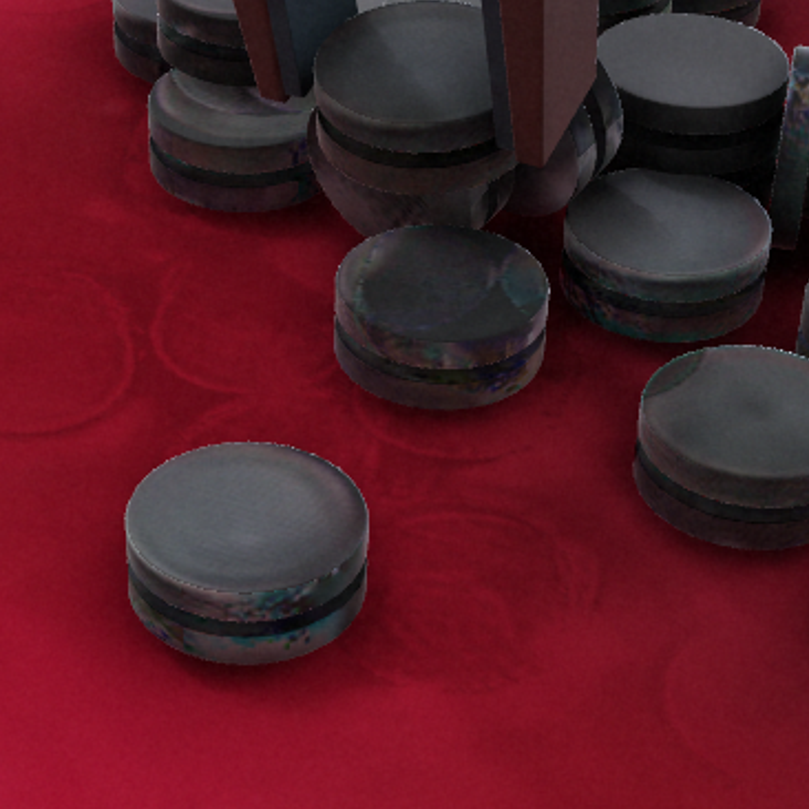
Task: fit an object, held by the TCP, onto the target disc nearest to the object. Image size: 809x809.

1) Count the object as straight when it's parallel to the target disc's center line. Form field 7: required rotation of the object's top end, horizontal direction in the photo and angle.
Right, 3°
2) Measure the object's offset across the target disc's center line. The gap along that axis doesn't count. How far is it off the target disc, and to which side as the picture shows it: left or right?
3.6 mm to the left
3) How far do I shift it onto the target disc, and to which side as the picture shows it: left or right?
3.6 mm to the right
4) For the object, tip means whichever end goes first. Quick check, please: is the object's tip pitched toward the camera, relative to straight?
No
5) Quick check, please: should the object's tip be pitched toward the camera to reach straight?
Yes
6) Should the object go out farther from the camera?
No
